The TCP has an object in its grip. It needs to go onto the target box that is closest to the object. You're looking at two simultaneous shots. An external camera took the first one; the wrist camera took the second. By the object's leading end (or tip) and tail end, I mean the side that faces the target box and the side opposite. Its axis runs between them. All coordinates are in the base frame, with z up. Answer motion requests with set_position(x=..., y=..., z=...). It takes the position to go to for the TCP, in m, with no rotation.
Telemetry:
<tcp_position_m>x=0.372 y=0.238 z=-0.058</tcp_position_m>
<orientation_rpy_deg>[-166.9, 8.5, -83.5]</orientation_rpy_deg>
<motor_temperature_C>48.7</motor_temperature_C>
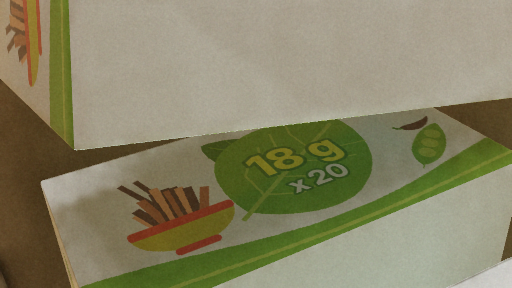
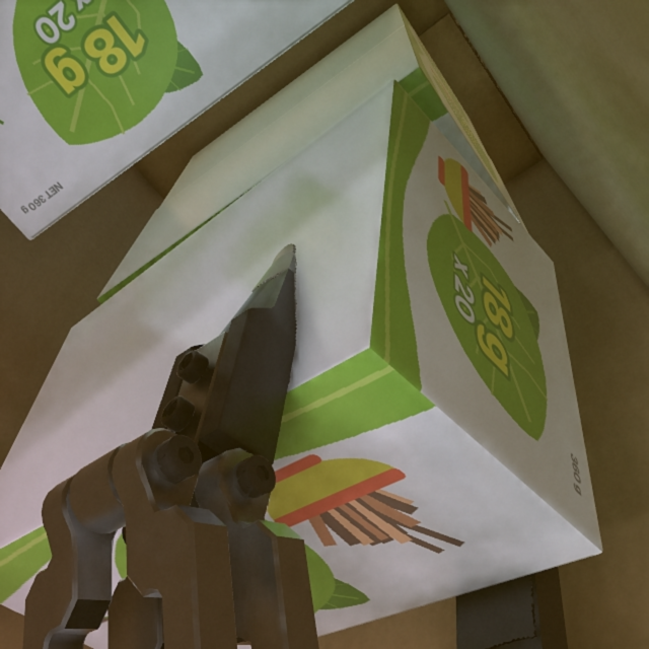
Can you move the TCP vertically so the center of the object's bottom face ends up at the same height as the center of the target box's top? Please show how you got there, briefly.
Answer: Now at x=0.372 y=0.238 z=-0.058
Move by x=0.000 y=0.000 z=-0.032
x: 0.372 + 0.000 = 0.372
y: 0.238 + 0.000 = 0.238
z: -0.058 - 0.032 = -0.090
=> set_position(x=0.372, y=0.238, z=-0.090)
